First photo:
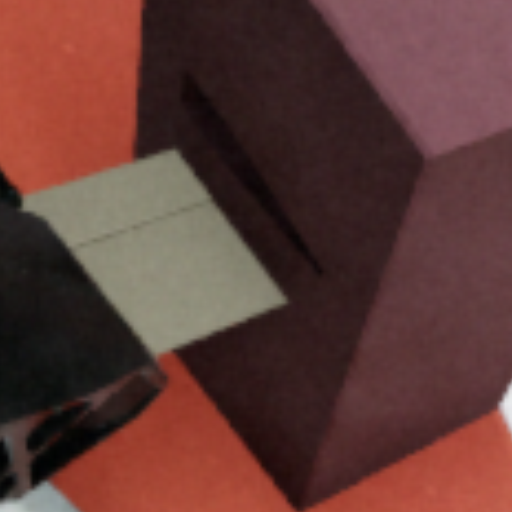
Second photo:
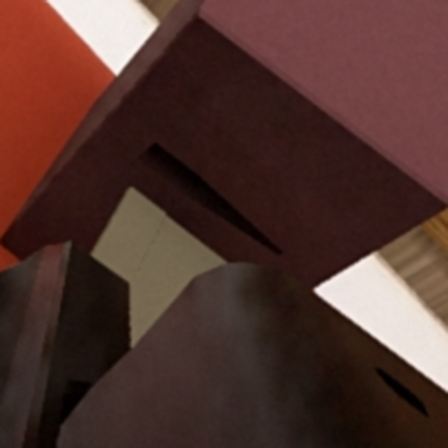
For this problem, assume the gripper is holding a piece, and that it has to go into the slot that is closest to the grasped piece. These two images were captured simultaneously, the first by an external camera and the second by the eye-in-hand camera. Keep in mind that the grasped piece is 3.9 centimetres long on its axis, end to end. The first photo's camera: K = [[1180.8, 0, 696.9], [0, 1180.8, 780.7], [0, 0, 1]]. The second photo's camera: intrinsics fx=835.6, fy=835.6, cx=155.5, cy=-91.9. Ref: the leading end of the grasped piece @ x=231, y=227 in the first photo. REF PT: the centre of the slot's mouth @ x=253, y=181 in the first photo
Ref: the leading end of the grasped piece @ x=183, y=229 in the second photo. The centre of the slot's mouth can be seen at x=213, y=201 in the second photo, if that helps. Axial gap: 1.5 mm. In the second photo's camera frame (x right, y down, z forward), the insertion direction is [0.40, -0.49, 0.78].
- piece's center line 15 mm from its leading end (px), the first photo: x=106, y=272
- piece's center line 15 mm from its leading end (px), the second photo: x=140, y=320
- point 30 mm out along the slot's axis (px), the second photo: x=118, y=408
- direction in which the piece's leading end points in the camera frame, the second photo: [0.40, -0.48, 0.79]
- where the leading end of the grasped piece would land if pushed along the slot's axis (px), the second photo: x=187, y=221
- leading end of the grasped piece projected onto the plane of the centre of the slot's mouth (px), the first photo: x=243, y=223
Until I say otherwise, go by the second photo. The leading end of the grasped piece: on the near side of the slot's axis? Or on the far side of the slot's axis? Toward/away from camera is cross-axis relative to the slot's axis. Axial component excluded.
far side
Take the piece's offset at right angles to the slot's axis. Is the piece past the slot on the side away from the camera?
Yes
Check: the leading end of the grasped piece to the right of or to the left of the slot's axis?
left
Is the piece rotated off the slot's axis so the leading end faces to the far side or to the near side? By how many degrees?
far side, 1°
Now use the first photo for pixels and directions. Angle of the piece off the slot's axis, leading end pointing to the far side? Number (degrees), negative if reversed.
1
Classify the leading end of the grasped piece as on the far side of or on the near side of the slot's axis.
far side
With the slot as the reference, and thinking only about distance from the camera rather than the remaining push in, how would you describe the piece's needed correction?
Closer to the camera
